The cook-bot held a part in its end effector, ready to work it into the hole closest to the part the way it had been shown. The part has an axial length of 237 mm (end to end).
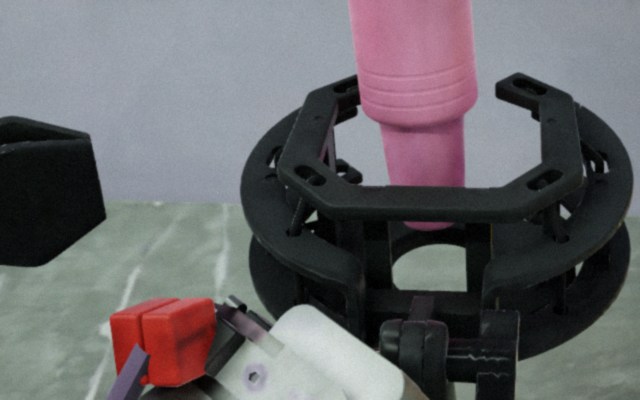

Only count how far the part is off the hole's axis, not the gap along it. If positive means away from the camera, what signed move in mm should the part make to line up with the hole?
-4.9 mm

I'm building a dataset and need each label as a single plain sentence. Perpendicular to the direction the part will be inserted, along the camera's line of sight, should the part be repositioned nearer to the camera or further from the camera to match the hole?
It should be repositioned nearer to the camera.

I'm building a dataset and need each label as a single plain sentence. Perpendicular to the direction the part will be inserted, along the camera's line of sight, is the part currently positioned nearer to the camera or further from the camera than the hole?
It is positioned further from the camera.

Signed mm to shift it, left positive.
-1.5 mm

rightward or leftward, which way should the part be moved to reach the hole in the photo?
rightward

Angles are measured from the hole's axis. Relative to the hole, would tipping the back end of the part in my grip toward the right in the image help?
Yes

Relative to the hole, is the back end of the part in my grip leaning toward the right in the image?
No

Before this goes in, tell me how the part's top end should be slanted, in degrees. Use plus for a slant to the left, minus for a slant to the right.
-4°

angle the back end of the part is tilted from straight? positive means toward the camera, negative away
-10°

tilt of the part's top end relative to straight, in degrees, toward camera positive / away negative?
-10°
